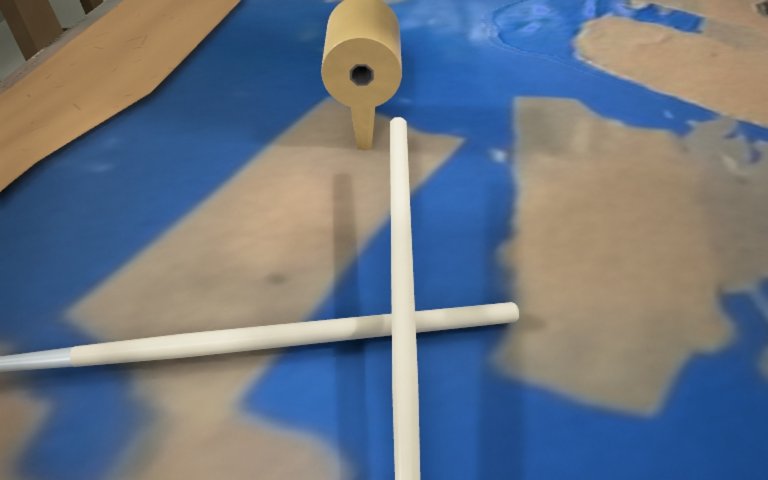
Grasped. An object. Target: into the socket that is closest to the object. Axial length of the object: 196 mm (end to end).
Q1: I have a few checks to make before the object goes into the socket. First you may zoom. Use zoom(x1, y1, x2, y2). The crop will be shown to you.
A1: zoom(340, 30, 490, 180)
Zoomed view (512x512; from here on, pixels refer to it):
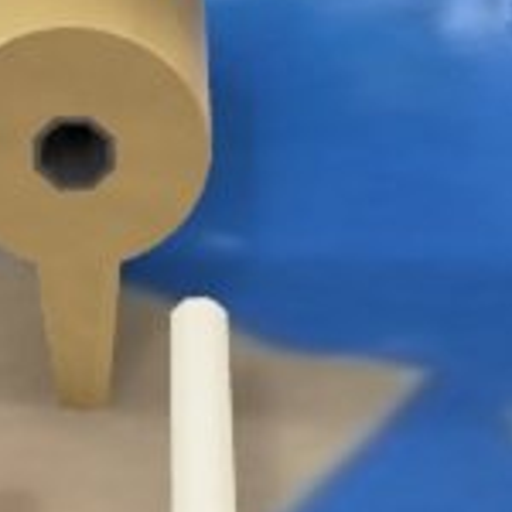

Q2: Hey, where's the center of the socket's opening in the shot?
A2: (73, 153)

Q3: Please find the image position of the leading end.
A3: (198, 314)

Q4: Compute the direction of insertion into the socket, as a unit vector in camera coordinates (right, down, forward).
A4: [0.00, -0.73, 0.69]

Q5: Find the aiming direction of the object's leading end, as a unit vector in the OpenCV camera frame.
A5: [0.00, -0.79, 0.61]

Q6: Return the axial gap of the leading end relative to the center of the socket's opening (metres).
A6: 0.0189

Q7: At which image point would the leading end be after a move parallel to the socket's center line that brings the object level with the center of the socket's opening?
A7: (195, 219)

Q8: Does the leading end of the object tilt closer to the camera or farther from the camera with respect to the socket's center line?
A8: closer

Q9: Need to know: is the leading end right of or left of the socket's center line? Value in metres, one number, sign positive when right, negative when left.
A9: 0.0141

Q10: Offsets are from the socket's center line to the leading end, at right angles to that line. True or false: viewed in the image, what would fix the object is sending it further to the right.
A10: False

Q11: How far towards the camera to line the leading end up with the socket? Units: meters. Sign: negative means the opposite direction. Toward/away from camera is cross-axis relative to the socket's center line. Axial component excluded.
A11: 0.0086
